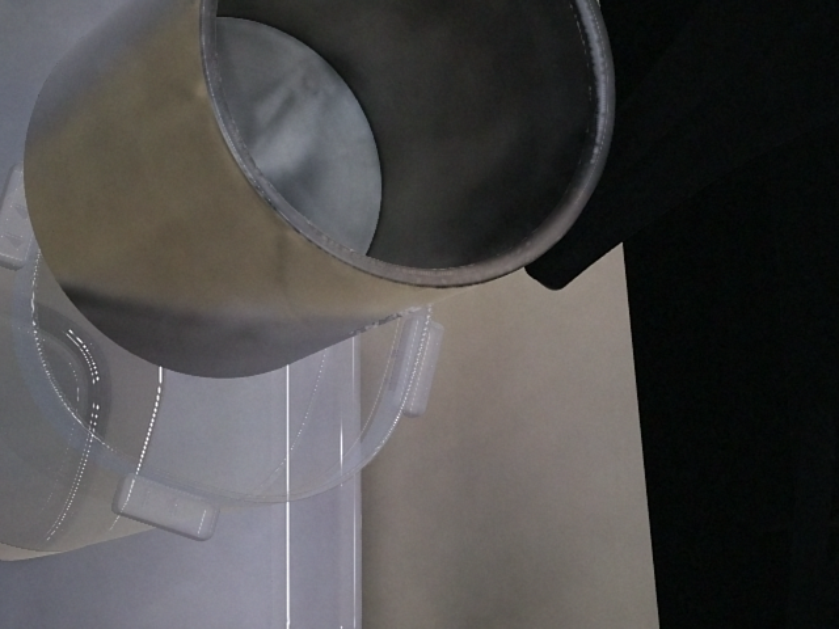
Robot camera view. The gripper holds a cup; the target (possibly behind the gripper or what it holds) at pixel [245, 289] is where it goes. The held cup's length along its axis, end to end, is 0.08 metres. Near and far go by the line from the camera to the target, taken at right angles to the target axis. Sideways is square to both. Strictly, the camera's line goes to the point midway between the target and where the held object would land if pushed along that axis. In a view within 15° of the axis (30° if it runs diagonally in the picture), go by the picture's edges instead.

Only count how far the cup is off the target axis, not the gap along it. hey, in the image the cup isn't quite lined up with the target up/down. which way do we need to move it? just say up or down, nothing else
down
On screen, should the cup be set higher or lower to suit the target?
lower
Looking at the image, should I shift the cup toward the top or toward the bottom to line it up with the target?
Shift it toward the bottom of the image.
